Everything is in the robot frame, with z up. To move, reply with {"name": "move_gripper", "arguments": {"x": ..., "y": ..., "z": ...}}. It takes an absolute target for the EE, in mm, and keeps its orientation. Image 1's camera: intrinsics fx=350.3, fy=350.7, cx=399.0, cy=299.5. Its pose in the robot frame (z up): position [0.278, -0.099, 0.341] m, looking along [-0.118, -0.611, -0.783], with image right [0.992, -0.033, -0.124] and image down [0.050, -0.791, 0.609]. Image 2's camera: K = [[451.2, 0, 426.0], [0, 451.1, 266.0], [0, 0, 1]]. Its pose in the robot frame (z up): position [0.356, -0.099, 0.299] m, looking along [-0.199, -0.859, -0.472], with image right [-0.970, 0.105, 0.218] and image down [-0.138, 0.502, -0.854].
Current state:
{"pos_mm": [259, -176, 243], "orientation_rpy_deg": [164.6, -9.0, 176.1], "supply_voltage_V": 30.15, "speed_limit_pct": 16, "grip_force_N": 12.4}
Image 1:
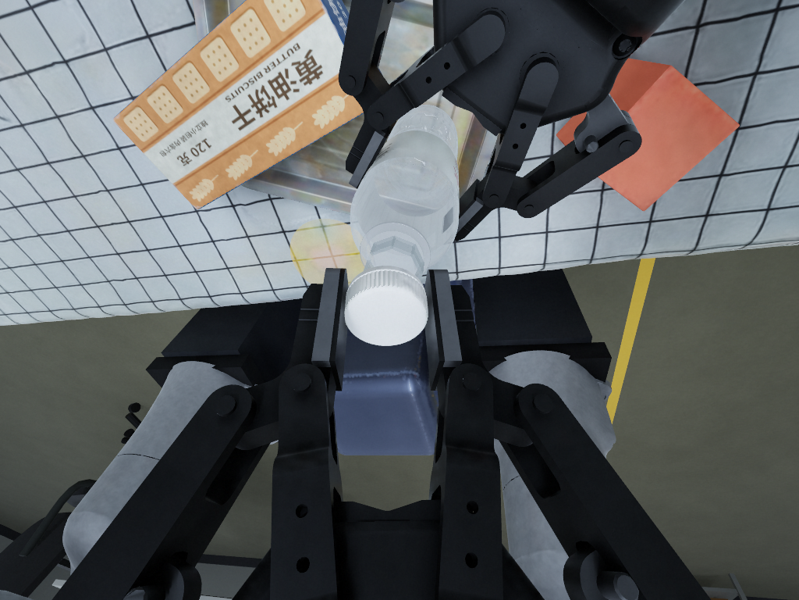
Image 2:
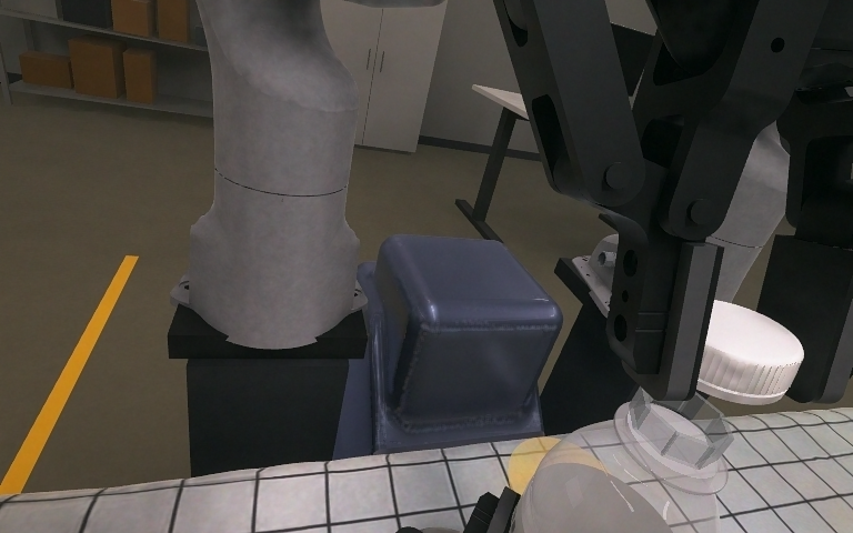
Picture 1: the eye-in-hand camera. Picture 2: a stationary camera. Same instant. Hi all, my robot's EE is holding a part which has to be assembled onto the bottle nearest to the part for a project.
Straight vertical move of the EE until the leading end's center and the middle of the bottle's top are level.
{"name": "move_gripper", "arguments": {"x": 259, "y": -176, "z": 227}}
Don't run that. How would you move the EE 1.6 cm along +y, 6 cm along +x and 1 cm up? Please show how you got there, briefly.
Now at [259, -176, 243]
Move by [60, 16, 10]
x: 259 + 60 = 319
y: -176 + 16 = -160
z: 243 + 10 = 253
So: {"name": "move_gripper", "arguments": {"x": 319, "y": -160, "z": 253}}
